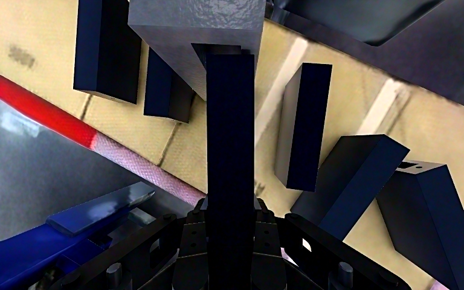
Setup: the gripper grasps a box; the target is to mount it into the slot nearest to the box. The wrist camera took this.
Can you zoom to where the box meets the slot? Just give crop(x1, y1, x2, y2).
crop(50, 10, 330, 290)
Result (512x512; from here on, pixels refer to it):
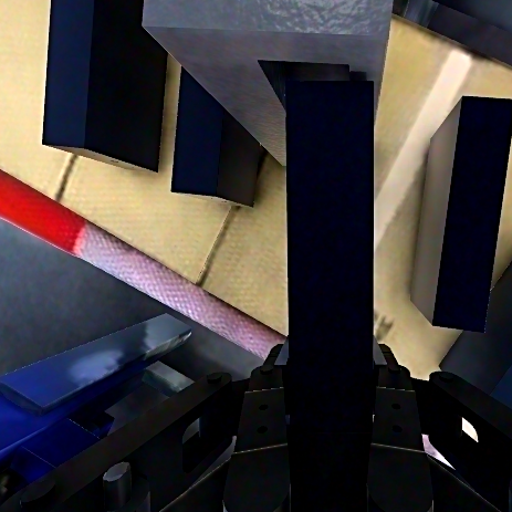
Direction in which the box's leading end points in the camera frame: [-0.01, -1.00, -0.05]
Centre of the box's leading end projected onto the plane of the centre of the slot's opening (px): (330,112)
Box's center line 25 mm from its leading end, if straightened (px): (324,169)
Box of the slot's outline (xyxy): [256, 59, 352, 140]
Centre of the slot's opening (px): (317,111)
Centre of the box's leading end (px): (329,121)
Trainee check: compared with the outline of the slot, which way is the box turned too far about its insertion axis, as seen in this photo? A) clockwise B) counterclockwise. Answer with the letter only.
A
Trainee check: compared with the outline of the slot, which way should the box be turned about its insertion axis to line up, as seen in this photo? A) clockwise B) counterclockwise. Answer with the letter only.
B
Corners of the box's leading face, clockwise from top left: (284,80), (374,80), (355,145), (304,145)
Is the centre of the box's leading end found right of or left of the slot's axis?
Right
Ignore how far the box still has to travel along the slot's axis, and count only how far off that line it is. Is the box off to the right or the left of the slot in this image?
The right
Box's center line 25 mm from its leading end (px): (329,169)
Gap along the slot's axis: 4.8 mm
